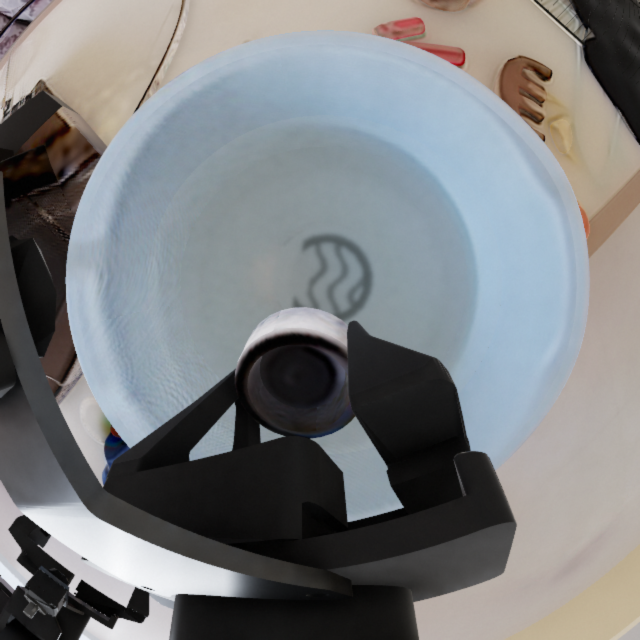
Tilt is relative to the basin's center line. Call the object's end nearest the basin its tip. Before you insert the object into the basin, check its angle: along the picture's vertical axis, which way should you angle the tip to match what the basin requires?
Down
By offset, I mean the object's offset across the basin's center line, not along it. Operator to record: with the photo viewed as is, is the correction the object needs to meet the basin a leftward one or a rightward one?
Rightward
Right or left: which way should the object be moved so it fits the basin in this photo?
right
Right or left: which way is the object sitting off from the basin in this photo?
left
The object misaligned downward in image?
Yes
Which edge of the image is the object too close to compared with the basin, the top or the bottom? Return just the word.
bottom
